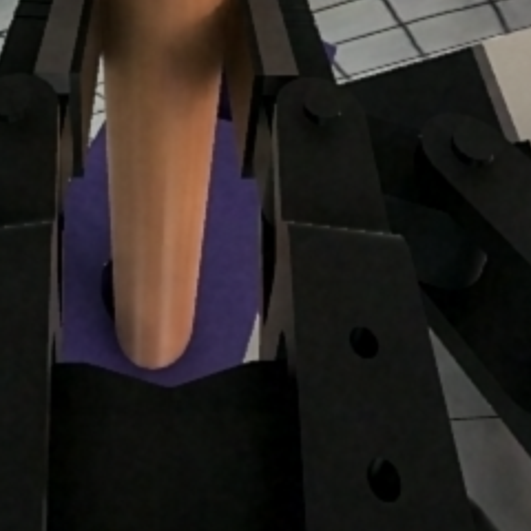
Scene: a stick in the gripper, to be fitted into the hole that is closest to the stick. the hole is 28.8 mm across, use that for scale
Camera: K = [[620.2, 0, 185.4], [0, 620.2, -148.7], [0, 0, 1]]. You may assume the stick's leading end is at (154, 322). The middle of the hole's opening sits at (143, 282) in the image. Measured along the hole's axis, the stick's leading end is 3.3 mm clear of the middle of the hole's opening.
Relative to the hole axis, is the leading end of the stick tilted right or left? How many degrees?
Right, 9°
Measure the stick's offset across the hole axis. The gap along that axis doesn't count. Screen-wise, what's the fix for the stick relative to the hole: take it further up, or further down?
Take it further up on the screen.
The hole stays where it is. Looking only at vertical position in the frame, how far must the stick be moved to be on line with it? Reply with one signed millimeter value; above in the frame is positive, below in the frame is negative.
+11 mm
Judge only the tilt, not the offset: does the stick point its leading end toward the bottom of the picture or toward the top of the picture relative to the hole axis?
Down
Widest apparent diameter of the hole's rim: 103 px
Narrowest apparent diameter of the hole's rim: 84 px
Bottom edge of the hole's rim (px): (141, 336)
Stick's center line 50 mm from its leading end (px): (156, 247)
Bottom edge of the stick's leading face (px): (152, 370)
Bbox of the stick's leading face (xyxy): [115, 279, 192, 370]
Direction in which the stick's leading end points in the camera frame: [-0.04, 0.83, 0.55]
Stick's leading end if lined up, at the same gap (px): (145, 280)
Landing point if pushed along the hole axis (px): (152, 324)
